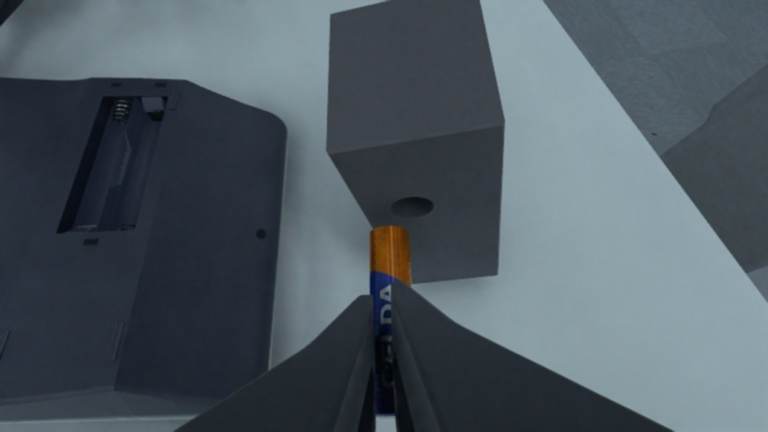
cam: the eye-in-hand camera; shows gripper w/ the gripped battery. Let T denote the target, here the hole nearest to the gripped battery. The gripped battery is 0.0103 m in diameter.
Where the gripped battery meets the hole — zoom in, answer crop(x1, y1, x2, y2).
crop(330, 170, 480, 320)
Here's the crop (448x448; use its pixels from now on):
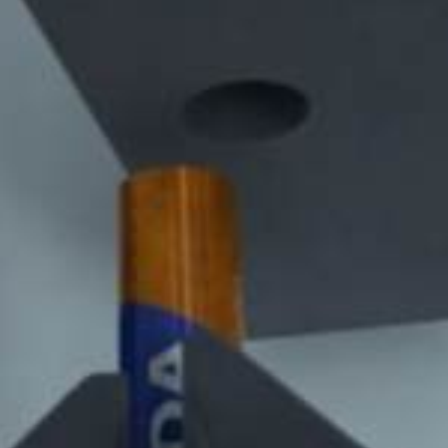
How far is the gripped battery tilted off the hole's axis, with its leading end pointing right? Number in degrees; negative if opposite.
+0.7
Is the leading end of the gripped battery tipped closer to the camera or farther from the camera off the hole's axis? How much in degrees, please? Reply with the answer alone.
0.1° farther
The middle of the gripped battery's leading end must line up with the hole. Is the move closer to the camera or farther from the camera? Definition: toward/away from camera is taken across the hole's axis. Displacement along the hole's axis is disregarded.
Closer
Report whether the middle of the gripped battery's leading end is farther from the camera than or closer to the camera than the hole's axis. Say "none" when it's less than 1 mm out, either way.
Farther
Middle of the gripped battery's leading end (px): x=175, y=177
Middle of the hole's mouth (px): x=244, y=112
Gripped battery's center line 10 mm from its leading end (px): x=179, y=285
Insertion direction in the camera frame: [-0.04, -0.89, 0.45]
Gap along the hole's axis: 5.1 mm
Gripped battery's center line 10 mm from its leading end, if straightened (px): x=180, y=285
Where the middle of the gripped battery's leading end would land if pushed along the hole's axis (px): x=173, y=125
